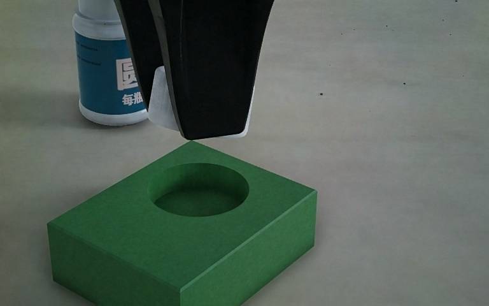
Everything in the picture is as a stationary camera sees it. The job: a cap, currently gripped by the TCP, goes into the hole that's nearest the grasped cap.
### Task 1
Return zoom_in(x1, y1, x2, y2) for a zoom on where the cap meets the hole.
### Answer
zoom_in(110, 60, 330, 280)
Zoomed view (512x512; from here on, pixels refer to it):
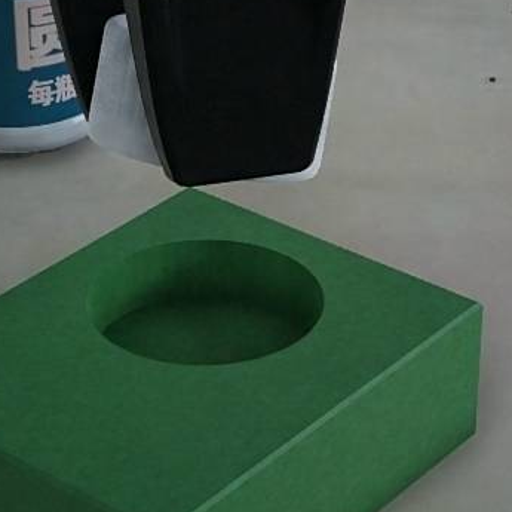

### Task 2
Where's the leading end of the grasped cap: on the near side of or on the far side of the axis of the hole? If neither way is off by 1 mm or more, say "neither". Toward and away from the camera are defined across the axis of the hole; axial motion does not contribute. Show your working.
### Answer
Lower end at [203, 152], hole at [205, 299]
Gap along the axis ≈ 26.7 mm
Pushed straight in, it lands at [205, 301]
Its miss has a component of 1.4 px to the near side
Scale that way ≈ 3.33 px/mm
Offset = 1.4 / 3.33 = 0.4 mm
Answer: neither

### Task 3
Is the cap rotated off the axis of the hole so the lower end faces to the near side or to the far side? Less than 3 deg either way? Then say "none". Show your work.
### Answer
If it were straight, the cap would be seen about 62° from end-on
It's seen about 79° from end-on
Its top leans 79 - 62 = 17° to the far side, so its lower end points to the near side
Answer: near side

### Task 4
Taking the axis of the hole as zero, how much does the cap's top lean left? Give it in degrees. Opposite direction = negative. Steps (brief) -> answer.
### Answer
Lower end at [203, 152]
10 mm back along its center line: [214, 88]
If it were straight, that would be at [202, 93]
The difference has a component of 12.0 px right
At about 6.63 px/mm, that's 12.0 / 6.63 = 1.8 mm
Its top leans asin(1.8 / 10) = 10° that way, so its lower end points left
Answer: -10

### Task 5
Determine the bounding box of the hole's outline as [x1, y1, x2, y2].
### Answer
[86, 239, 323, 365]

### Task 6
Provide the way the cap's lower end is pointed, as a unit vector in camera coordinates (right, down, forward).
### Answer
[-0.18, 0.96, 0.21]

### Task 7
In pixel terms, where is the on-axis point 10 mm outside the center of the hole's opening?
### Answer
[204, 245]

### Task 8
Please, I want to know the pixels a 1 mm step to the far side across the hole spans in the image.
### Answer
3.3

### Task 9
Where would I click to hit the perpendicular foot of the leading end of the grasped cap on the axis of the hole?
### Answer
[203, 151]
